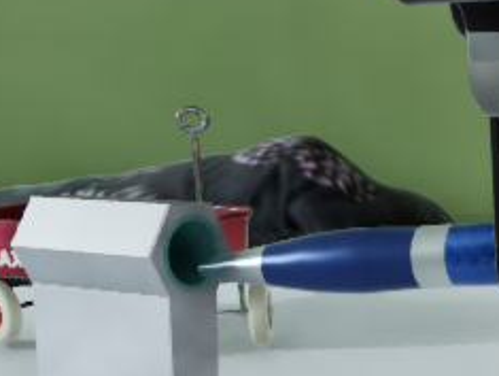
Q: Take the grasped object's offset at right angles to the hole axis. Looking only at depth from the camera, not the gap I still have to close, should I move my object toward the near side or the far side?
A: Toward the near side.

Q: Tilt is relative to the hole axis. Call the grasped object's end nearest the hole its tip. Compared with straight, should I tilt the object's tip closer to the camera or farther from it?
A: Farther from the camera.

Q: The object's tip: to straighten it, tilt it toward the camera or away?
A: Away, by 7°.

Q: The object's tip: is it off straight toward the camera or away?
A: Toward, by 7°.

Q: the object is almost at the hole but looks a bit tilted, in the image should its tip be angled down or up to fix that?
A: its tip should be angled up.

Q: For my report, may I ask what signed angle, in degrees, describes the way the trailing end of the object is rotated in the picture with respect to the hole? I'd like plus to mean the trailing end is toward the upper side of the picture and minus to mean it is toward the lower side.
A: +7°

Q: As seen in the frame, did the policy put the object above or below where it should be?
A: Below

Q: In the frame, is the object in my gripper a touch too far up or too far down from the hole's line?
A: down

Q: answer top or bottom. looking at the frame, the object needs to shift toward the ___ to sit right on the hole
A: top
